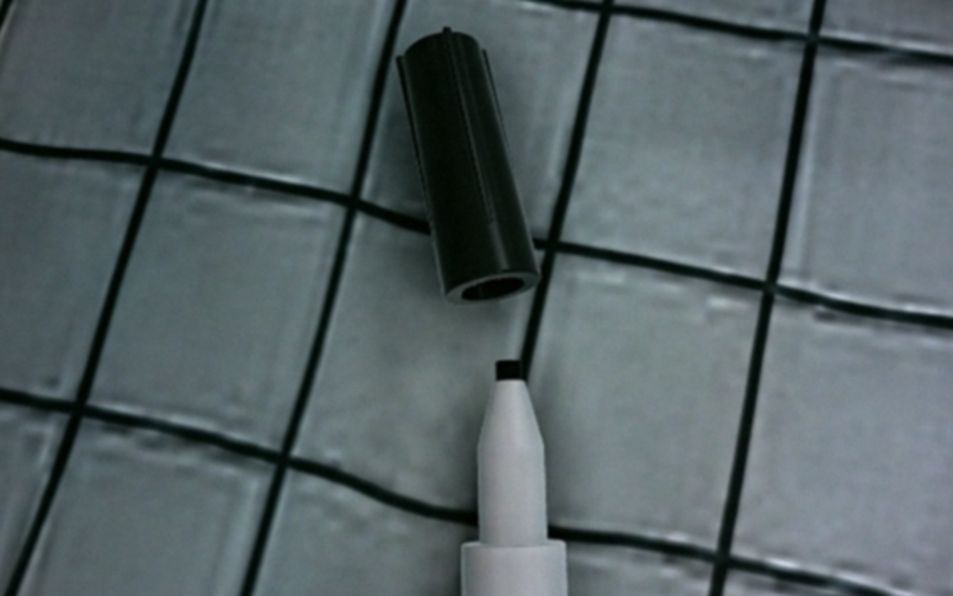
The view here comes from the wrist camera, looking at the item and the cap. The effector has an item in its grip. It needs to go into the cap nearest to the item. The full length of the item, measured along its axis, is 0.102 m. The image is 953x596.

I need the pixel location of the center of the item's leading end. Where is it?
(508, 361)
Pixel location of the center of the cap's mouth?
(492, 289)
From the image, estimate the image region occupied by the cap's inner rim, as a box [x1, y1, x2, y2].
[461, 278, 524, 300]
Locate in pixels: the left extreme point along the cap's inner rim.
(461, 296)
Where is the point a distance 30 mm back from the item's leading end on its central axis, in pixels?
(513, 562)
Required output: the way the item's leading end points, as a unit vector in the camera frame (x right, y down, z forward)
[-0.03, -0.99, 0.16]
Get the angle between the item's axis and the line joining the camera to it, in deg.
81 degrees
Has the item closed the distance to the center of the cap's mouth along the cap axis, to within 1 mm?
No
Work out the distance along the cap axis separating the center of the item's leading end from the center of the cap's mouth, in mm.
12 mm
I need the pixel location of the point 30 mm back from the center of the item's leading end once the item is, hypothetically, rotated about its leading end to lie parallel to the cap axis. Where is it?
(551, 557)
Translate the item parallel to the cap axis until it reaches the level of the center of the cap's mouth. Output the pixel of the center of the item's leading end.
(491, 286)
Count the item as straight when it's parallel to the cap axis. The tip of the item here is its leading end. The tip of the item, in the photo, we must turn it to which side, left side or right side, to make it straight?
left
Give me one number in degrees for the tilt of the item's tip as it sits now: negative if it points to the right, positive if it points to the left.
-11°
